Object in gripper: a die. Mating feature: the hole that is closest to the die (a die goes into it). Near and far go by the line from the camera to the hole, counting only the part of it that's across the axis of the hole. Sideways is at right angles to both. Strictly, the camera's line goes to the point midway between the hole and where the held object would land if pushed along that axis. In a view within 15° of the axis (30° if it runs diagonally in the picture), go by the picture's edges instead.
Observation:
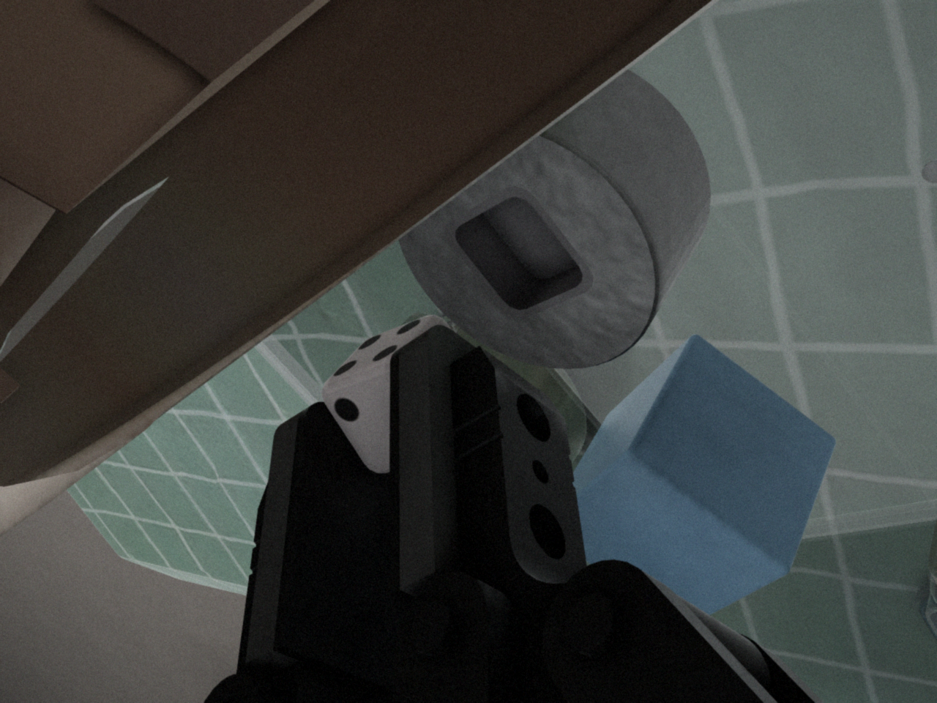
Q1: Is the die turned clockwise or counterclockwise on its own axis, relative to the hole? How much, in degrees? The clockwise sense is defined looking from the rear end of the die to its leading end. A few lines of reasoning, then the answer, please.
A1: Across its leading end, its midline runs from [402, 321] to [455, 408]
Matched to the hole, that would run from [397, 324] to [459, 406]
So it's rolled about 7° clockwise
So: 7° clockwise

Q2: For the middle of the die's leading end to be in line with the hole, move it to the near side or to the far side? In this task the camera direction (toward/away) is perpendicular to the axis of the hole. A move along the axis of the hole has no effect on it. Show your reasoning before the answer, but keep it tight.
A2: Leading end at [429, 365], hole at [517, 255]
Gap along the axis ≈ 30.9 mm
Pushed straight in, it lands at [522, 249]
Its miss has a component of 8.2 px to the near side
Scale that way ≈ 4.26 px/mm
Offset = 8.2 / 4.26 = 1.9 mm
So: far side

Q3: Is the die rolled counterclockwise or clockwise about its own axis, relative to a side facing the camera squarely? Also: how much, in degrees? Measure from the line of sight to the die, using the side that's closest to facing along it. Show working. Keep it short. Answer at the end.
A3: Across its leading end, its midline runs from [402, 321] to [455, 408]
Square to the camera, that would run from [388, 332] to [469, 398]
So it's rolled about 25° clockwise
So: 25° clockwise

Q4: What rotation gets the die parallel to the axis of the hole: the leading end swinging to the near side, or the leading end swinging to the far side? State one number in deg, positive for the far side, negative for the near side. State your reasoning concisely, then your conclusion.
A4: Leading end at [429, 365]
10 mm back along its center line: [399, 401]
If it were straight, that would be at [393, 410]
The difference has a component of 9.0 px to the near side
At about 3.99 px/mm, that's 9.0 / 3.99 = 2.3 mm
Its rear end leans asin(2.3 / 10) = 13° that way, so its leading end points to the far side
So: -13

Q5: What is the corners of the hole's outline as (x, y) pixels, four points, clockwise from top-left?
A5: [448, 232], [520, 190], [589, 281], [514, 314]

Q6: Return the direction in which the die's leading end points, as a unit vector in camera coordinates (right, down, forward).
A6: [0.38, -0.49, 0.79]

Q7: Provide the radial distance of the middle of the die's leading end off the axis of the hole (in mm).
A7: 1.9
